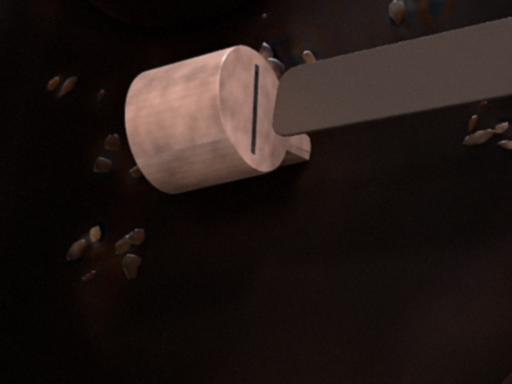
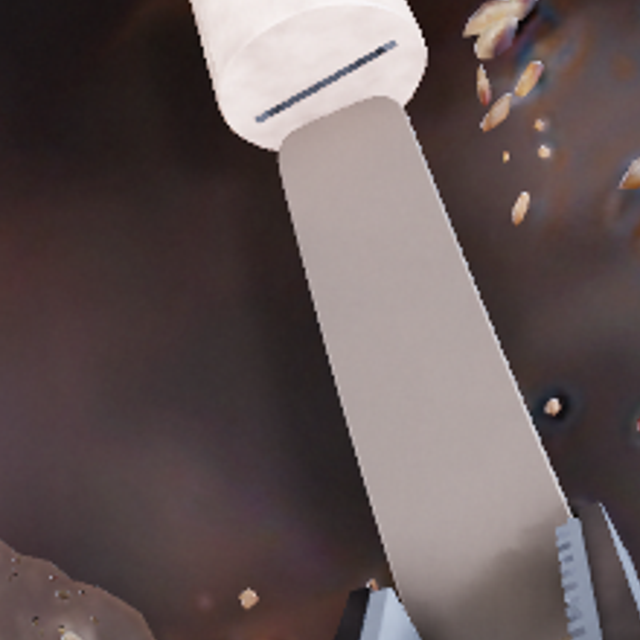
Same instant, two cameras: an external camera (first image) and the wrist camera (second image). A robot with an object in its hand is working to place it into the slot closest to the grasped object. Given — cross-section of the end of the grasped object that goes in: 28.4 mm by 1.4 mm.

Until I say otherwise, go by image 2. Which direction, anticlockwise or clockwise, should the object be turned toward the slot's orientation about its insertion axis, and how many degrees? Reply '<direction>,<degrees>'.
anticlockwise,6
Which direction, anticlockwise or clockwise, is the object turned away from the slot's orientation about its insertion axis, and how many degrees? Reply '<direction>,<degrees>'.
clockwise,6
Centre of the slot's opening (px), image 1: [255, 108]
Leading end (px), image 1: [275, 104]
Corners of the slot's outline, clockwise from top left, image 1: [255, 70], [258, 73], [255, 147], [251, 145]
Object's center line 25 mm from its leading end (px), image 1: [336, 91]
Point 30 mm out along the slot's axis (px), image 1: [328, 90]
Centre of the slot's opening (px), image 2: [325, 82]
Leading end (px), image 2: [333, 112]
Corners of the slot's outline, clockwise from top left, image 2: [264, 112], [381, 46], [386, 51], [269, 117]
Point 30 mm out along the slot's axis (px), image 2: [367, 190]
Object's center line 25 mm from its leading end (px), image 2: [364, 208]
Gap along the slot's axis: 9 mm
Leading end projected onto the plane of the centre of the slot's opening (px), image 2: [321, 82]
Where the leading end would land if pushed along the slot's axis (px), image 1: [254, 109]
